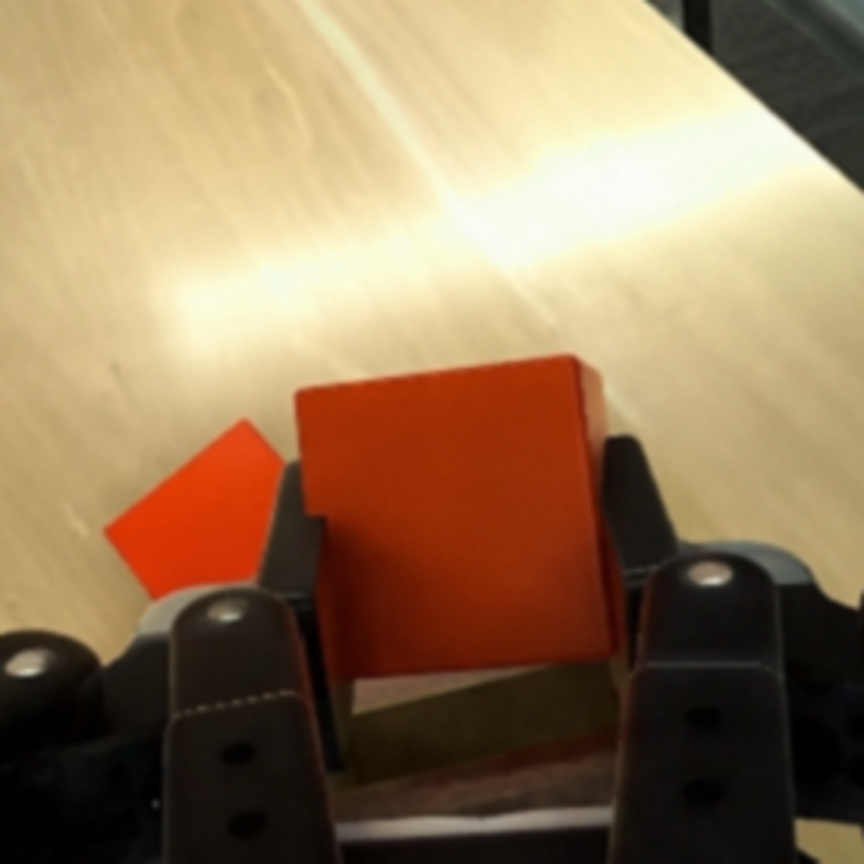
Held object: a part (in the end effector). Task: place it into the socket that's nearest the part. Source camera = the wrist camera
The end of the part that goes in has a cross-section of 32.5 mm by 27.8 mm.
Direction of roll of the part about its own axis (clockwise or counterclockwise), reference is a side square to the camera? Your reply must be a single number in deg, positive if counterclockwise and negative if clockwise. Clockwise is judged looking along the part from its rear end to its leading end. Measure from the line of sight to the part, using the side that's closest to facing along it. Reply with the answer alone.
-10

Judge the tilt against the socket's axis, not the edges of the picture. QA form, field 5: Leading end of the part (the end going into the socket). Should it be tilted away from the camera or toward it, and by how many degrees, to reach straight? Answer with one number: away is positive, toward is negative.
7°

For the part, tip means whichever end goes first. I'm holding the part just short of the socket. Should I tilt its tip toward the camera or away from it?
Away from the camera.

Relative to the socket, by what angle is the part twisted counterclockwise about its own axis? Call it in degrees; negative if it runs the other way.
-7

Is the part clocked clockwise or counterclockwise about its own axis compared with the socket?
clockwise

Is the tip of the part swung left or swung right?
It's swung left.

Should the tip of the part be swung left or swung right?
It should be swung right.

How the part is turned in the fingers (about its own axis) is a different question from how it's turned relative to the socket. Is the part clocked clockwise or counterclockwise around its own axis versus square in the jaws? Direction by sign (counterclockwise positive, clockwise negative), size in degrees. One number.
-10

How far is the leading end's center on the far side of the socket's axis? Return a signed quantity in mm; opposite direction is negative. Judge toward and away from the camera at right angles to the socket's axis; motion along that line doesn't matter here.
-13.8

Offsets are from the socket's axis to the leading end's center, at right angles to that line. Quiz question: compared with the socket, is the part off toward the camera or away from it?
Toward it

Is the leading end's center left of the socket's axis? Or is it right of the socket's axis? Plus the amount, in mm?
4.1 mm right

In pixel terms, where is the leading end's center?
(486, 657)

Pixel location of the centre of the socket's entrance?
(468, 720)

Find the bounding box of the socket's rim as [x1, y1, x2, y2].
[309, 652, 622, 799]

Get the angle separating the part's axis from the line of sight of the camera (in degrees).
84

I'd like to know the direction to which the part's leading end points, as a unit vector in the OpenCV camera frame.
[0.11, 0.98, -0.14]

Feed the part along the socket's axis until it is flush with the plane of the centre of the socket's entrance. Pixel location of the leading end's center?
(510, 743)

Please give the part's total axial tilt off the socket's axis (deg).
12
